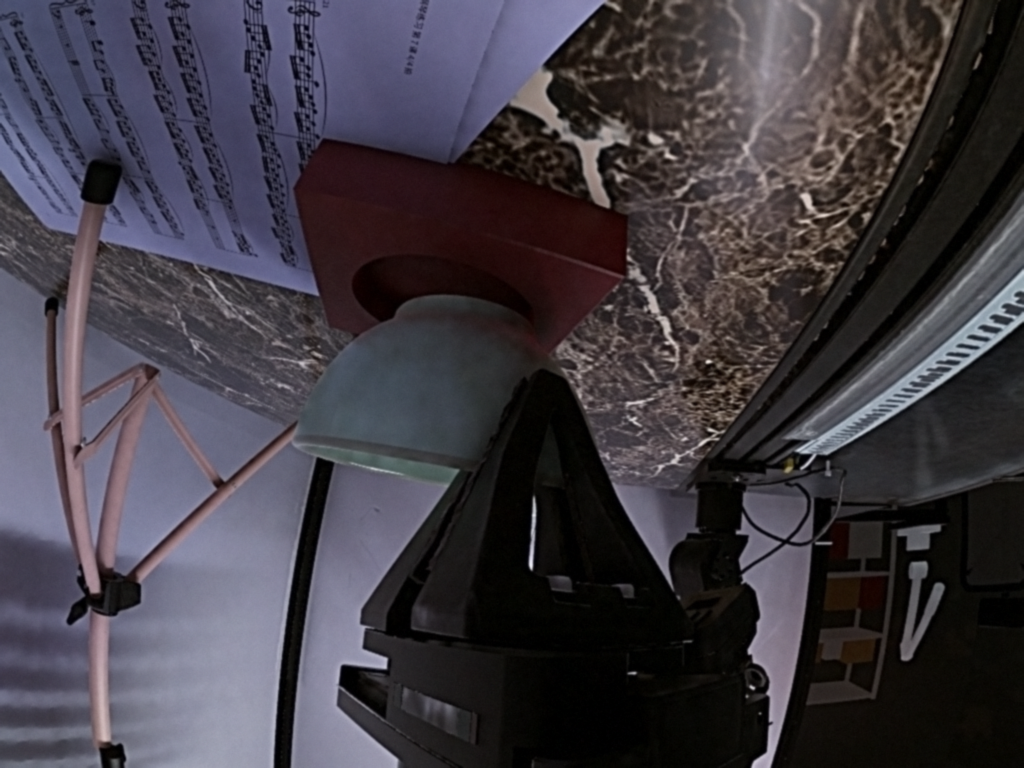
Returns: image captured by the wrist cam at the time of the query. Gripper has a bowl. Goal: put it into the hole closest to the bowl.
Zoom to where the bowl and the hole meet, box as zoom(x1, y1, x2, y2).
zoom(240, 90, 680, 530)
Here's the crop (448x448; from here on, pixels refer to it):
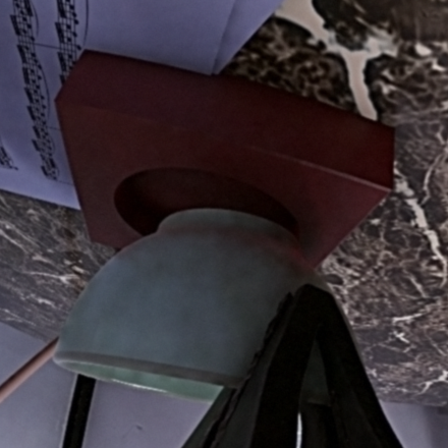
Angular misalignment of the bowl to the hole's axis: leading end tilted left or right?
Left
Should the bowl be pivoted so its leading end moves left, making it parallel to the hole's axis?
No
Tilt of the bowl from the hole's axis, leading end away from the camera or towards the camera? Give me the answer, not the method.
Towards
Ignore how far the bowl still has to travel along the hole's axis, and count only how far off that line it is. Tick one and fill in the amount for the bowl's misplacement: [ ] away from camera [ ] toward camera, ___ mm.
Away from camera, 3.9 mm
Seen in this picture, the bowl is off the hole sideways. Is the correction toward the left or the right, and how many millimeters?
Toward the left, 11.0 mm
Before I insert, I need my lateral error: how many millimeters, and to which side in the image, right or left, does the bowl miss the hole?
11.0 mm, right
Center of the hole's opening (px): [205, 223]
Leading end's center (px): [229, 240]
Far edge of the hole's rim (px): [198, 259]
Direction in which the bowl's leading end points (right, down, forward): [0.12, -0.95, 0.28]
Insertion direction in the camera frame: [0.16, -0.93, 0.33]
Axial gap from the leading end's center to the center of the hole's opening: 3.2 mm
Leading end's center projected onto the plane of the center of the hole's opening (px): [230, 233]
